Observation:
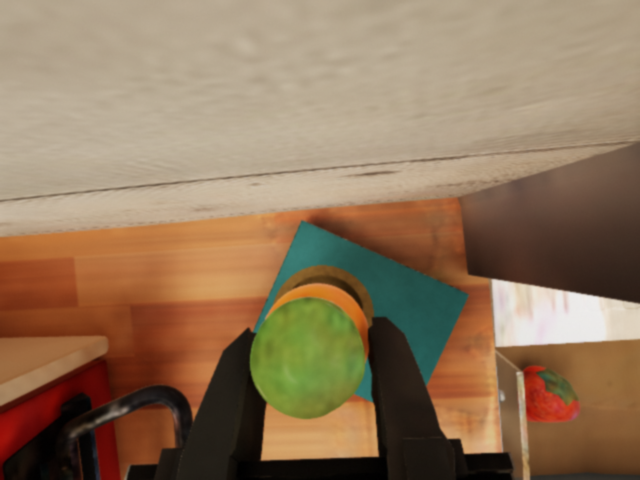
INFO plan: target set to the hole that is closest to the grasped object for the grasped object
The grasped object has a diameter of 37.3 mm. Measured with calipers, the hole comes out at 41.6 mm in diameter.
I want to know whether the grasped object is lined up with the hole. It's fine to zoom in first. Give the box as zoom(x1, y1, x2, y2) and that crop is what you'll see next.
zoom(190, 220, 450, 480)
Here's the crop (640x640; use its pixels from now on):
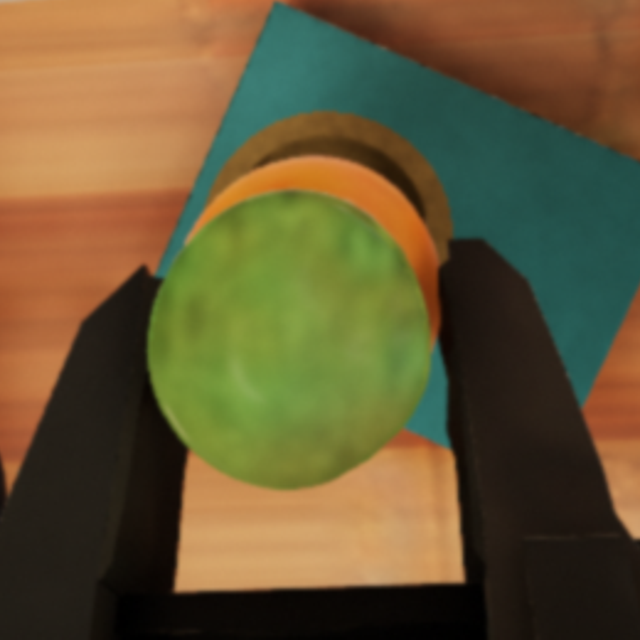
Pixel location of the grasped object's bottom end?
(316, 273)
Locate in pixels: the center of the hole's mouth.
(326, 237)
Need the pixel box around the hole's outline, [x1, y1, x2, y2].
[224, 135, 428, 338]
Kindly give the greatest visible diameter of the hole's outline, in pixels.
205 px
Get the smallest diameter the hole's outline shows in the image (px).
201 px
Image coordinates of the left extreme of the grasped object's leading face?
(200, 271)
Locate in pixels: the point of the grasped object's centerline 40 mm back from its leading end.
(292, 336)
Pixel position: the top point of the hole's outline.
(326, 134)
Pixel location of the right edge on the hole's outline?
(429, 238)
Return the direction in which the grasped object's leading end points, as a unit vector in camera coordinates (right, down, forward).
[0.07, 0.08, 0.99]
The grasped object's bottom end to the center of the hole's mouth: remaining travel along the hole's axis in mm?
Can't tell exactly when looking along the axis: probably 36 to 56 mm. A look from the side would help.
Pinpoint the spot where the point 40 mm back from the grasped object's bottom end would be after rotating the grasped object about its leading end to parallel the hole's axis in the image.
(292, 371)
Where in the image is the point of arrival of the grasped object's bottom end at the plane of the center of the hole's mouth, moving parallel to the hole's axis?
(330, 217)
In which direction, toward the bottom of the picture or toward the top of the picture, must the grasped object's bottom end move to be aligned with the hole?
Down
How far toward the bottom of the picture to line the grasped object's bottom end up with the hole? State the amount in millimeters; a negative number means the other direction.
4
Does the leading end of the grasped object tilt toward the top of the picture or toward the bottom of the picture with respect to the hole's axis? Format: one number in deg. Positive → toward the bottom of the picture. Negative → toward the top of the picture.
5.7
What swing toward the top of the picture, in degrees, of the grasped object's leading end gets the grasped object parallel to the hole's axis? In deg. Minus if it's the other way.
5.7
